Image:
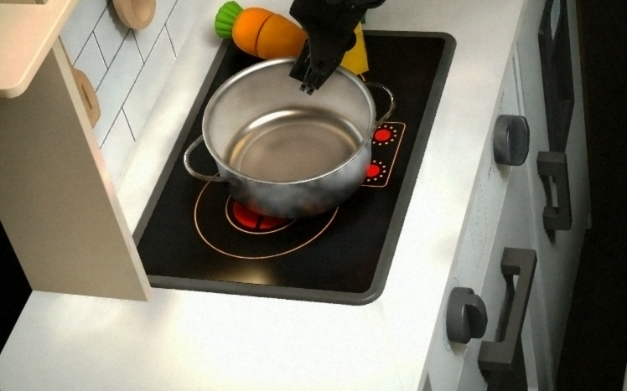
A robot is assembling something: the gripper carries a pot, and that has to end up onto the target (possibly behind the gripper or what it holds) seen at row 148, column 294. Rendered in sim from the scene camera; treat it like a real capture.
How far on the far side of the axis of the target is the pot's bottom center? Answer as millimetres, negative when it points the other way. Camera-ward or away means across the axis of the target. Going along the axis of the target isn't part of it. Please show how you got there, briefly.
Bottom at (296, 166), target at (294, 148)
Gap along the axis ≈ 10.3 mm
Pushed straight on, it lands at (298, 176)
Its miss has a component of 27.5 px to the near side
Scale that way ≈ 0.92 px/mm
Offset = 27.5 / 0.92 = 29.9 mm
Answer: -29.9
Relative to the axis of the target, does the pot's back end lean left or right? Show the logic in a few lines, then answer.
Bottom at (296, 166)
50 mm back along its center line: (288, 119)
If it were straight, that would be at (282, 116)
The difference has a component of 5.3 px right
At about 1.42 px/mm, that's 5.3 / 1.42 = 3.7 mm
Its back end leans asin(3.7 / 50) = 4° that way, so its bottom points left
Answer: Right
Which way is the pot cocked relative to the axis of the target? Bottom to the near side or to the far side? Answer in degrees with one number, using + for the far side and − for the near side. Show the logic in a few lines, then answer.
If it were straight, the pot would be seen about 47° from end-on
It's seen about 42° from end-on
Its back end leans 47 - 42 = 5° to the near side, so its bottom points to the far side
Answer: 5
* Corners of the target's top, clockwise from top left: (234, 31), (447, 37), (368, 294), (124, 272)
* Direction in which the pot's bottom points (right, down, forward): [0.10, 0.64, 0.76]
